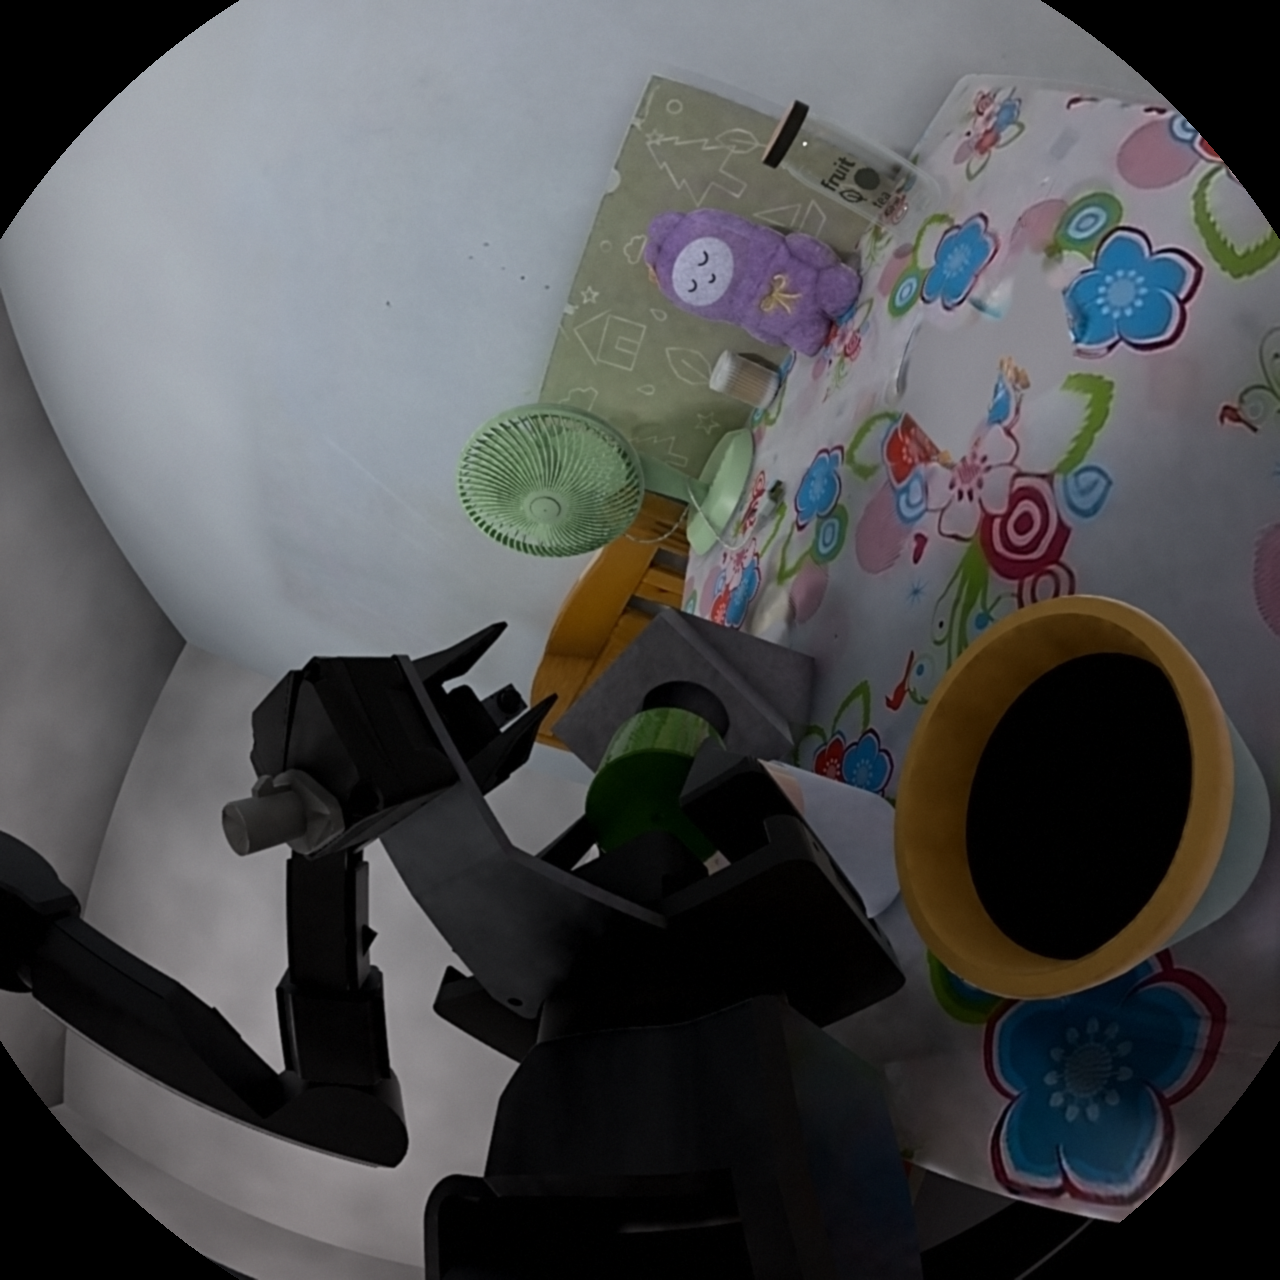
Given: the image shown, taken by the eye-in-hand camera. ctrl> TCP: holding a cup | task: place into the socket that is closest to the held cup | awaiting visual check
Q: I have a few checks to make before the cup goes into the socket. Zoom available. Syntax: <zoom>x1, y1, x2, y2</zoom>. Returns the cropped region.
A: <zoom>540, 610, 790, 860</zoom>
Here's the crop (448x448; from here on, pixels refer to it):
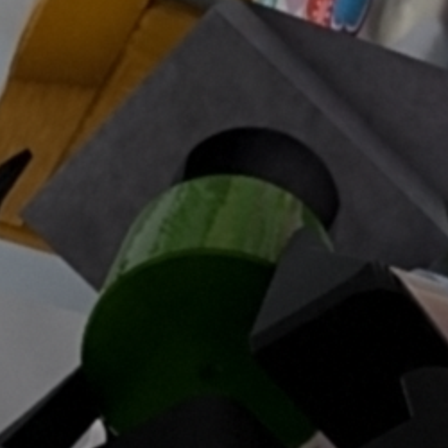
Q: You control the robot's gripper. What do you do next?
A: Swing the cup's rear end 4 deg left, pivoting on its leading end. Shift the cup 2.3 mm farther from the camera. Then guide it straight in.
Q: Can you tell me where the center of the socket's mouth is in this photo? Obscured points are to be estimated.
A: (252, 211)
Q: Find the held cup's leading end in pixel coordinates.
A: (227, 278)
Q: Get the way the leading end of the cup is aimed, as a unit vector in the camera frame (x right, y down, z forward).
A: [0.12, -0.17, 0.98]
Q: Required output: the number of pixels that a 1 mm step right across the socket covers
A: 3.3
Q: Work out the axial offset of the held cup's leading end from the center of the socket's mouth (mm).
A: 61.2
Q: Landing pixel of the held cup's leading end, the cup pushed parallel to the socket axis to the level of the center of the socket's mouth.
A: (255, 204)
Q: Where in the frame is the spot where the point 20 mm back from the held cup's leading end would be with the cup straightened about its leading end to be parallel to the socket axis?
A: (214, 311)
